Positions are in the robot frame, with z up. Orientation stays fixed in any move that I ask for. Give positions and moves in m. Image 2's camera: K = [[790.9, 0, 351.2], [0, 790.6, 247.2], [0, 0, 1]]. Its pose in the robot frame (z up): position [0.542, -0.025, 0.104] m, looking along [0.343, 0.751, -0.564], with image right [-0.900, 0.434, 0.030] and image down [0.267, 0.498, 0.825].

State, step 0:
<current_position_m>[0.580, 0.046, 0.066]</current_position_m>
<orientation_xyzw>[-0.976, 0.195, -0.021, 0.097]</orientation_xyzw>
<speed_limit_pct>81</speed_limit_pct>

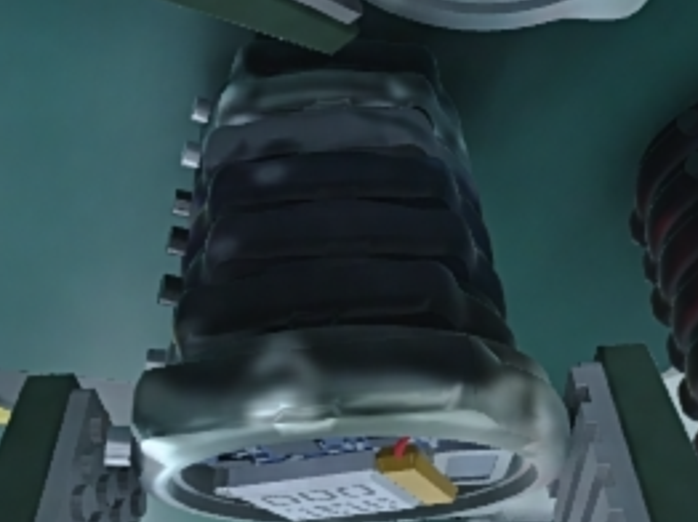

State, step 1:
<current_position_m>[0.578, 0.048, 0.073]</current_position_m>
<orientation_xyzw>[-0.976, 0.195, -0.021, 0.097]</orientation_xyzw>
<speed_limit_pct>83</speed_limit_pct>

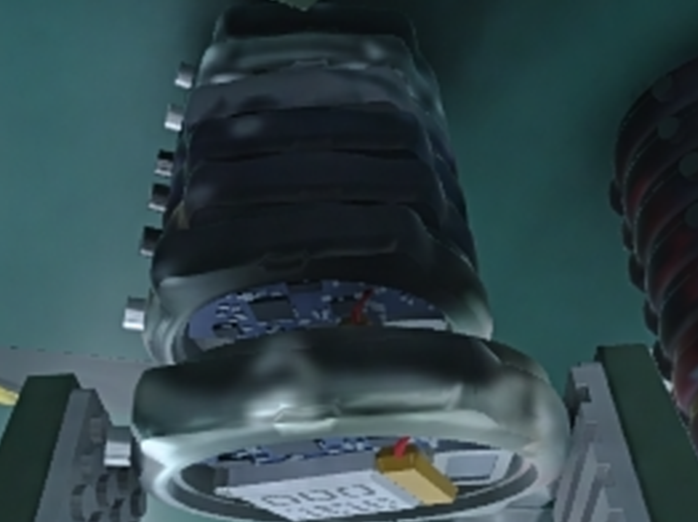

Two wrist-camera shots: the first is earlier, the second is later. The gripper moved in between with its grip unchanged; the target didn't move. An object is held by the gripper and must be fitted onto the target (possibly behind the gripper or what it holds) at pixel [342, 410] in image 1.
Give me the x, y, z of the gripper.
[0.578, 0.048, 0.073]
